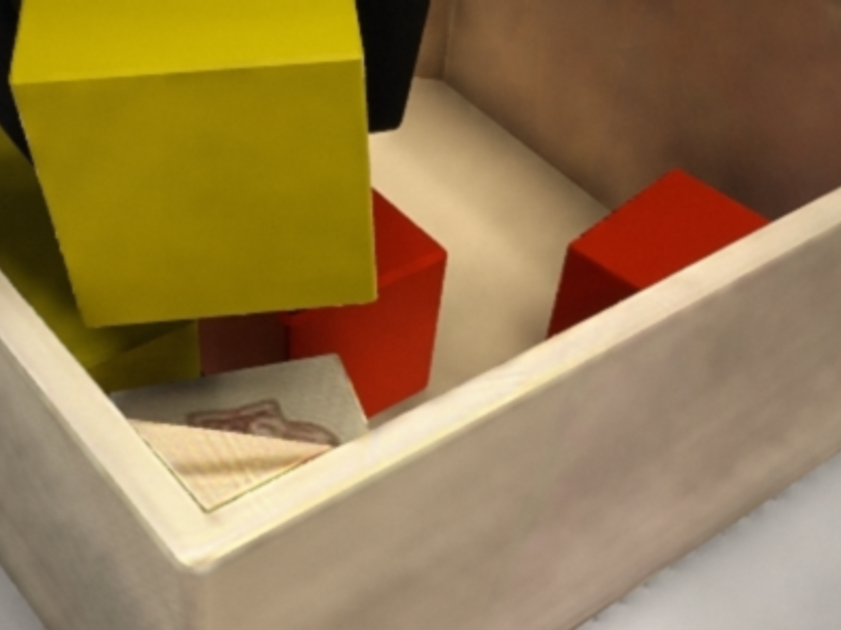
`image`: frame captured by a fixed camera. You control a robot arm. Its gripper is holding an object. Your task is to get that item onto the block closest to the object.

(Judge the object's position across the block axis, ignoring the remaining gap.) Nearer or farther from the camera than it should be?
farther
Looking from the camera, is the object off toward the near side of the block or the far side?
Far side
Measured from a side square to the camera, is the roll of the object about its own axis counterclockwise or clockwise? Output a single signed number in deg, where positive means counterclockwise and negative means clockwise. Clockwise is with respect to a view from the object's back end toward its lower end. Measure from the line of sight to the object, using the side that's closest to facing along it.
-5
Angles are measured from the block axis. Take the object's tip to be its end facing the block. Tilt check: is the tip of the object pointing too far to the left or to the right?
right
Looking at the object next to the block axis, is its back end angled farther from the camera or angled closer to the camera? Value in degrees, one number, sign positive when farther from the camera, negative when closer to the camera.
1
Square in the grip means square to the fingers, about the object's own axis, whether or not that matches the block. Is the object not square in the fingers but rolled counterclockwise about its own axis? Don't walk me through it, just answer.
no
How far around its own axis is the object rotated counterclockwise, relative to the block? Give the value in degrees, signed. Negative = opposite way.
-12
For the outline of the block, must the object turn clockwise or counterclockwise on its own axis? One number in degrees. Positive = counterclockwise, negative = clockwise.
12
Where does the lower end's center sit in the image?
(229,227)
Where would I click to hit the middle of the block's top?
(254,453)
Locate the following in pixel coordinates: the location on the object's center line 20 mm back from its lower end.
(199,53)
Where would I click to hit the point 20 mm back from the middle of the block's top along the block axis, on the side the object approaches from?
(251,328)
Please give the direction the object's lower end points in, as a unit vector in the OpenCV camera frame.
[0.00, 0.63, 0.77]
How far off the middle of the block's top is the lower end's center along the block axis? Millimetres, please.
25 mm
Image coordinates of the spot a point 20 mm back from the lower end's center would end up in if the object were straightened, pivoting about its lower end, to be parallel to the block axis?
(222,56)
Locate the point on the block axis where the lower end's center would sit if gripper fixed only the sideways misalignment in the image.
(251,289)
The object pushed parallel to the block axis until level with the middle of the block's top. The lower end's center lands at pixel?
(235,393)
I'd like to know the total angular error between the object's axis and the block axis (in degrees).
6°
